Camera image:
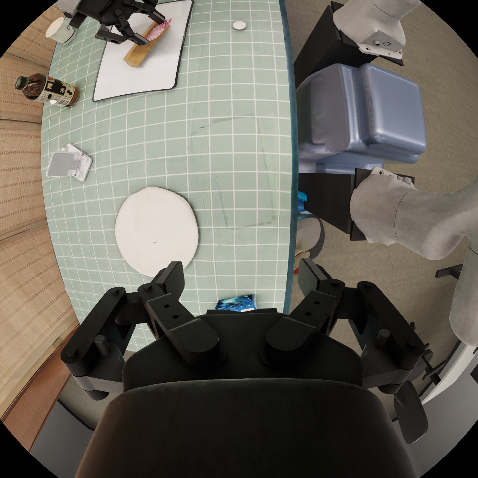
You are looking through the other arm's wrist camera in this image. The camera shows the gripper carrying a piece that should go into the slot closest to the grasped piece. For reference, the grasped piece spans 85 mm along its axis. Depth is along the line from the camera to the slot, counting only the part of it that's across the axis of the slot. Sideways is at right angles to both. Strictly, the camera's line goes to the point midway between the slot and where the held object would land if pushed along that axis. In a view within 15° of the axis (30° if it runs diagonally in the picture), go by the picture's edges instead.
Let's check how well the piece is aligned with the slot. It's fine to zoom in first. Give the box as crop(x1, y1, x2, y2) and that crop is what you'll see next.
crop(100, 0, 200, 100)
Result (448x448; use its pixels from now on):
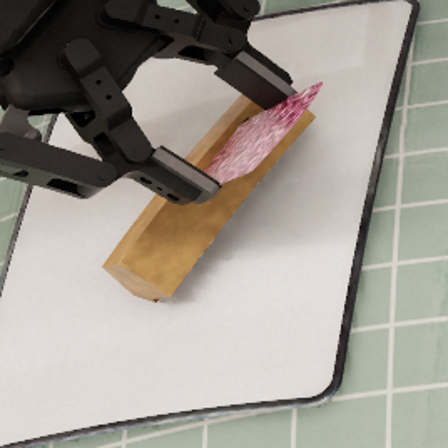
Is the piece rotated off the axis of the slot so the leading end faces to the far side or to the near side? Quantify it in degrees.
3 deg to the far side
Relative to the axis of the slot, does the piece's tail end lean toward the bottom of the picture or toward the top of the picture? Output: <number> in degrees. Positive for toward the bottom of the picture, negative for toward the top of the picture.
-7
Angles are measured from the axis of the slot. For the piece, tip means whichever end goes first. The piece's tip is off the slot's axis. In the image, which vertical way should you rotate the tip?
Up
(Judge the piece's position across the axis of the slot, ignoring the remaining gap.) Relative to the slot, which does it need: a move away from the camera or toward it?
away
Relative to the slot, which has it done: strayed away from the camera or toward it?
toward
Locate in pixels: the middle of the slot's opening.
[215, 159]
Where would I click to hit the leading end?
[207, 165]
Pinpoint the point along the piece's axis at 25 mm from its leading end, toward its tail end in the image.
[229, 154]
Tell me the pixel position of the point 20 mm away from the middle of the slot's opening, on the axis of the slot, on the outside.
[235, 154]
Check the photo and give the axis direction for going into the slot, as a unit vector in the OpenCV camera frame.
[-0.76, -0.56, 0.33]
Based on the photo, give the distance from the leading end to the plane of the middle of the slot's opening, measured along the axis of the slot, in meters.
0.0029
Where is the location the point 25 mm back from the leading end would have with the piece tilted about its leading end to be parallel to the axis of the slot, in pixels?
[232, 159]
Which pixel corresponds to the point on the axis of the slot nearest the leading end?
[218, 158]
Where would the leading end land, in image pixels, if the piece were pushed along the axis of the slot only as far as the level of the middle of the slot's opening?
[204, 165]
